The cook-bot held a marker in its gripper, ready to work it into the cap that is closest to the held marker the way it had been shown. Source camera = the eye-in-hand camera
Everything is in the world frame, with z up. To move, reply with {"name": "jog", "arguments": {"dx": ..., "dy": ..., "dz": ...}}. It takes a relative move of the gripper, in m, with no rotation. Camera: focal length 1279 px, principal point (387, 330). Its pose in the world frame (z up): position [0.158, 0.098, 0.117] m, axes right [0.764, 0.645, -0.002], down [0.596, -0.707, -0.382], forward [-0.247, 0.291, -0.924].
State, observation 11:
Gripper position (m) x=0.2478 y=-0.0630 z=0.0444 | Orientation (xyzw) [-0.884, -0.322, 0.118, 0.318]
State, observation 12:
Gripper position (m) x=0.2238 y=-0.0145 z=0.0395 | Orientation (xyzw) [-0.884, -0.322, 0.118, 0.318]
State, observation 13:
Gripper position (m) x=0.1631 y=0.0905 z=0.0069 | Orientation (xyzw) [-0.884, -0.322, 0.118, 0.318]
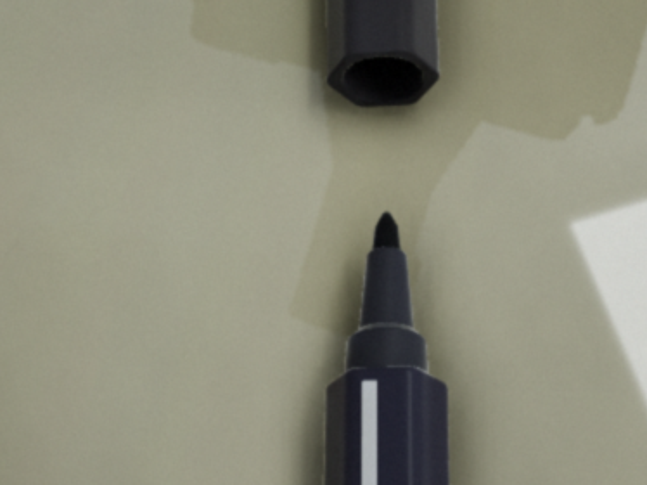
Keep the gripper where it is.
{"name": "jog", "arguments": {"dx": 0.0000, "dy": 0.0000, "dz": 0.0000}}
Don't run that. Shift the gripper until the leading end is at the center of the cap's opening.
{"name": "jog", "arguments": {"dx": -0.0108, "dy": 0.0122, "dz": -0.0023}}
